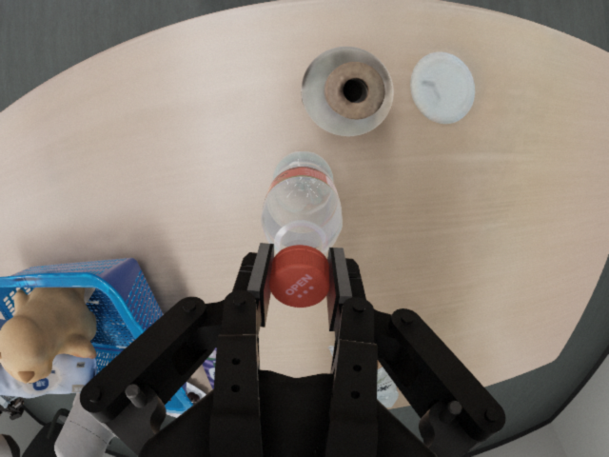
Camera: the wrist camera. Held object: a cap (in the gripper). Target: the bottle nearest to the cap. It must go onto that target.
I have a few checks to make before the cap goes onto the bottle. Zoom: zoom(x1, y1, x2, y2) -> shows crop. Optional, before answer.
zoom(230, 190, 350, 310)
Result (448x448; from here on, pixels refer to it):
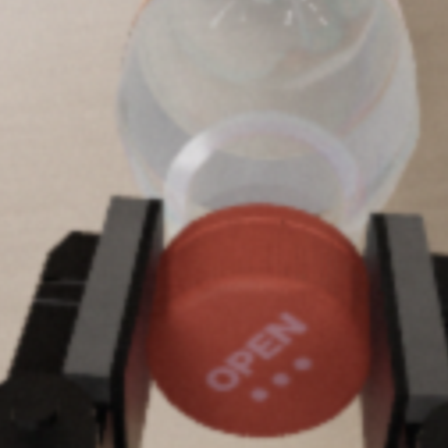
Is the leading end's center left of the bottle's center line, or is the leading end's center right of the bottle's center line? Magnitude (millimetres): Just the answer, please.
0.1 mm left
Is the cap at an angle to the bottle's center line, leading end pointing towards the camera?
yes
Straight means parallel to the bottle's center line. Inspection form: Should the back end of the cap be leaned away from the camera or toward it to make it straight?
The back end should be leaned 6° toward the camera.
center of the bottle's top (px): (264,208)
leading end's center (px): (261,290)
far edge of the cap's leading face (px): (259,366)
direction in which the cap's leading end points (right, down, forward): [0.02, -0.53, 0.85]
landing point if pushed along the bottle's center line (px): (264,197)
